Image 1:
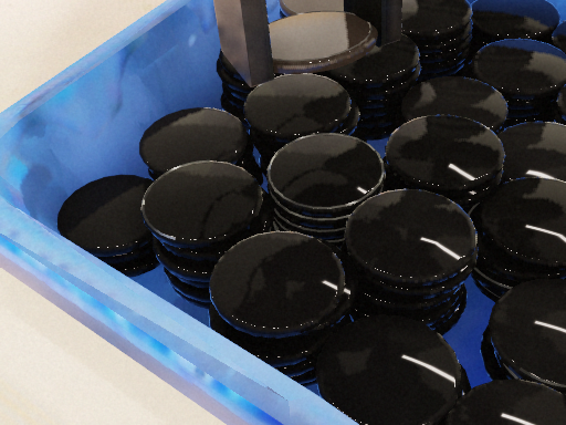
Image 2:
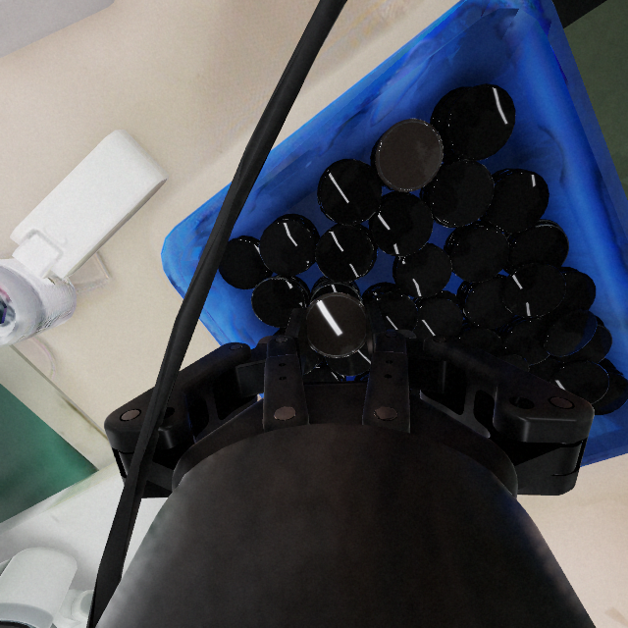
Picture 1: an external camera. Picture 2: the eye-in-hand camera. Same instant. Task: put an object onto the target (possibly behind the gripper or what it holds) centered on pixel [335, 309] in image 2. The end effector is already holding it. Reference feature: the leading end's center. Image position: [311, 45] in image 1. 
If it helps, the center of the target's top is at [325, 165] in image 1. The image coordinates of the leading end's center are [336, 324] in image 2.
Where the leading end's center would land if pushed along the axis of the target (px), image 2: [335, 301]
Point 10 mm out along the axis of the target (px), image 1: [324, 139]
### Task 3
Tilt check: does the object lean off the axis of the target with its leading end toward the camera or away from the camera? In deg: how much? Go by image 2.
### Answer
Away, 10°
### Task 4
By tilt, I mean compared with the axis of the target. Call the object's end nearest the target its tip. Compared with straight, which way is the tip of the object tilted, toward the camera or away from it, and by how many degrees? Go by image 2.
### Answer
Away from the camera, 10°
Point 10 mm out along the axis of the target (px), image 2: [335, 314]
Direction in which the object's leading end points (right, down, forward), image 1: [0.14, 0.82, 0.56]
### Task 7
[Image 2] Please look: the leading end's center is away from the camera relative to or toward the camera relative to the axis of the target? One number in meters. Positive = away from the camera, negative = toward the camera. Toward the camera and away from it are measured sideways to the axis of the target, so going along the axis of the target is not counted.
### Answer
-0.0056
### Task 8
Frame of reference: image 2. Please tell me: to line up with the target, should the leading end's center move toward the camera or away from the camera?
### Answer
Away
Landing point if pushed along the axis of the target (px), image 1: [317, 155]
